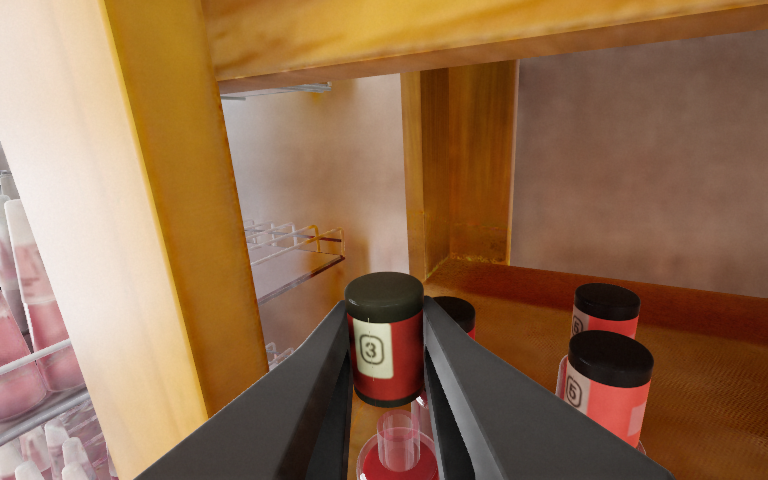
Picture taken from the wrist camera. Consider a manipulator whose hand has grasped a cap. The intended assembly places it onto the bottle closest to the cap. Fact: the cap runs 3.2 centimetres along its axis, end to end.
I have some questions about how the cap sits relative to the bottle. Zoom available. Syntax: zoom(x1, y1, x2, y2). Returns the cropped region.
zoom(320, 260, 540, 480)
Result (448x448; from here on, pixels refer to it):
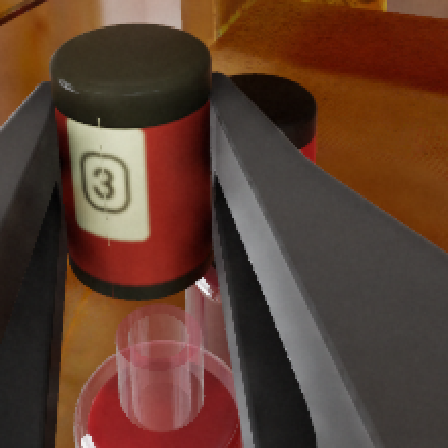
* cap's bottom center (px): [141, 248]
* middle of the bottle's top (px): [158, 335]
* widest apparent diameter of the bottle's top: 87 px
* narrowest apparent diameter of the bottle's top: 66 px
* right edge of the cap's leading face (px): [214, 243]
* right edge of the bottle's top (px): [202, 333]
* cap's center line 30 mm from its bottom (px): [130, 64]
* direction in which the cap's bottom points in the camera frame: [0.05, 0.95, 0.31]
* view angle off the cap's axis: 51.7°
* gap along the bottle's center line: 14 mm
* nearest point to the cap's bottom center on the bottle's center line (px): [154, 259]

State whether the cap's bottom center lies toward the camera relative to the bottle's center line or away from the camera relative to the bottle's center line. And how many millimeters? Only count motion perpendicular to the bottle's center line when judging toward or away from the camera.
away, 3 mm

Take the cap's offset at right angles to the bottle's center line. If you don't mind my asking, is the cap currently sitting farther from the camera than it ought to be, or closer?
farther
